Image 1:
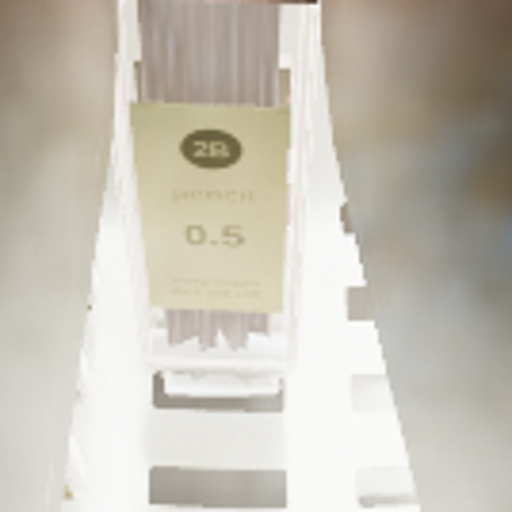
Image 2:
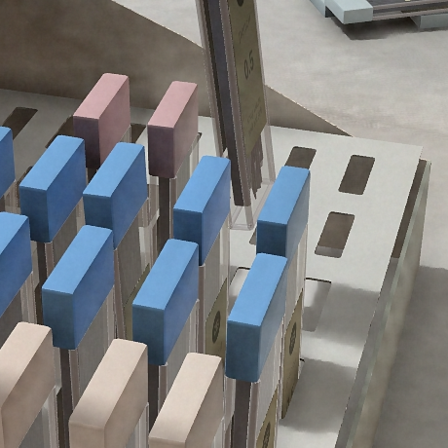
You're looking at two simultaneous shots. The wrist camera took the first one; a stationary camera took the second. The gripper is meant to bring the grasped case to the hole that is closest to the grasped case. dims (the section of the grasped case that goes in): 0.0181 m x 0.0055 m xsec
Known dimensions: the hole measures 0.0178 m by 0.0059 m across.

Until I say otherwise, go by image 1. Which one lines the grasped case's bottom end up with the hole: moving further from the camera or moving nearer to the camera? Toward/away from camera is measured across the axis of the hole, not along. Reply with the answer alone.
further

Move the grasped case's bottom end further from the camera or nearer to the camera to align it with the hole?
further

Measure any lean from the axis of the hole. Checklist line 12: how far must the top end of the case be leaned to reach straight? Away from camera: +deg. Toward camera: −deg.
-7°

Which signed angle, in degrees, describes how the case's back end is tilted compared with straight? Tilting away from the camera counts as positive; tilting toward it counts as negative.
+7°

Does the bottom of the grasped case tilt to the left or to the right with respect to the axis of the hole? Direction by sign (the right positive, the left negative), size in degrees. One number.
1
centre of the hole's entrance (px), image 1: (218, 392)
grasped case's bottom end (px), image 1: (219, 351)
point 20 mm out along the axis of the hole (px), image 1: (216, 339)
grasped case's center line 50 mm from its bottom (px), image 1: (211, 83)
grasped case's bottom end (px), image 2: (251, 206)
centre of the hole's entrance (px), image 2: (240, 292)
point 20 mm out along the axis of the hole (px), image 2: (242, 207)
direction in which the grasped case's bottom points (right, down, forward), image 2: [0.10, 0.82, 0.56]
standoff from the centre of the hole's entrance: 20 mm
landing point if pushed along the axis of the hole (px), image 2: (249, 293)
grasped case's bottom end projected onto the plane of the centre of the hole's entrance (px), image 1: (220, 403)
